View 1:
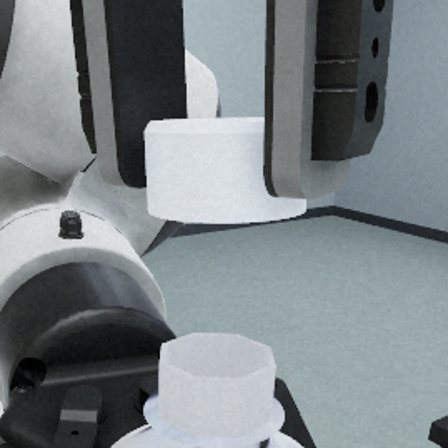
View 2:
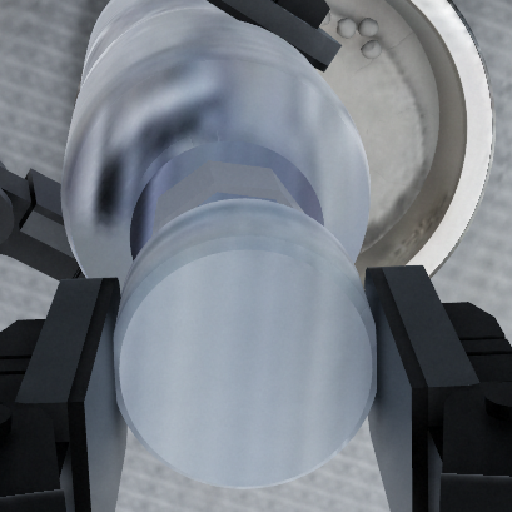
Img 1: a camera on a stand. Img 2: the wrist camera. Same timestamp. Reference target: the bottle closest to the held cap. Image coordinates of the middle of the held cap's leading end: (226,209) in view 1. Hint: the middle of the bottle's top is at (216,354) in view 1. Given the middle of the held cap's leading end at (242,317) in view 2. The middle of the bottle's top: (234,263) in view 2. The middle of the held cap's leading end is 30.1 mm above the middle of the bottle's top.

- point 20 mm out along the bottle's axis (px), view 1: (221,263)
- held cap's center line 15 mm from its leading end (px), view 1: (226,129)
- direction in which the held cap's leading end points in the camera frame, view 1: [0.02, 0.93, 0.38]
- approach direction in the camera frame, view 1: [-0.03, 0.91, 0.41]
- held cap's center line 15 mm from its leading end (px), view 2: (245,365)
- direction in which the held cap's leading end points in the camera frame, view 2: [-0.03, -0.21, 0.98]
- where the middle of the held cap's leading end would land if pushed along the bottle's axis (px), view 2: (225,243)
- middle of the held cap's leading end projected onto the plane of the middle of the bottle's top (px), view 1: (219,348)
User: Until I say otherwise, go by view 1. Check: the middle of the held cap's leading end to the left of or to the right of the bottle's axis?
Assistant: right
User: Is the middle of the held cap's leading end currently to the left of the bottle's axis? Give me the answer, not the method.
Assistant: no
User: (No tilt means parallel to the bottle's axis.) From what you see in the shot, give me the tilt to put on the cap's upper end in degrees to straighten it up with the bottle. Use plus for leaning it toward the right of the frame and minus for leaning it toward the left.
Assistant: 3°
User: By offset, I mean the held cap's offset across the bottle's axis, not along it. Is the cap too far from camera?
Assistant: Yes
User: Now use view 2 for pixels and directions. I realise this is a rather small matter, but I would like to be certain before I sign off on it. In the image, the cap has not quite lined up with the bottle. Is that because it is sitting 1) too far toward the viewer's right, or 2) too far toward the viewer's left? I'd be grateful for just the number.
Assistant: 2
